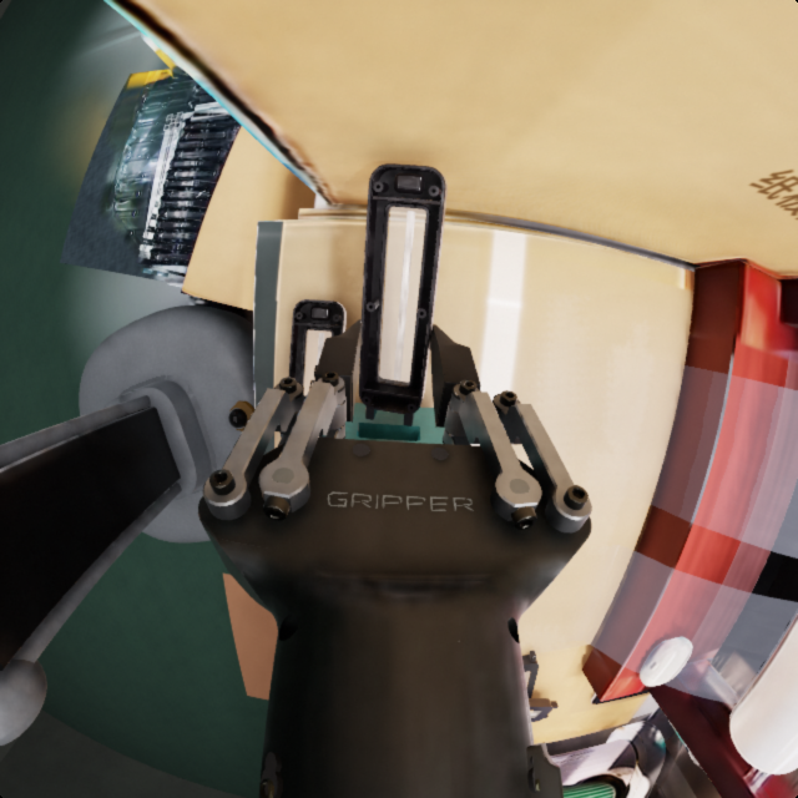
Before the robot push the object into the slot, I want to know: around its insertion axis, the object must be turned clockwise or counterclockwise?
Counterclockwise

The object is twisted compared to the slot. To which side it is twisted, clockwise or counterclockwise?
Clockwise

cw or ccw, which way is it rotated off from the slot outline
cw

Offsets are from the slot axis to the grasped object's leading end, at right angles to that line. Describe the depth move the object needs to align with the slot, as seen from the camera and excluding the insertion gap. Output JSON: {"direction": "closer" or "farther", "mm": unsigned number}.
{"direction": "closer", "mm": 5.2}

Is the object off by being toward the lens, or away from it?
Away from the lens, 5.2 mm.

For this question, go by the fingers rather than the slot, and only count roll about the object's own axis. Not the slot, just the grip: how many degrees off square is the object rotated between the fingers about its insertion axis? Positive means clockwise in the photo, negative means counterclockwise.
12°
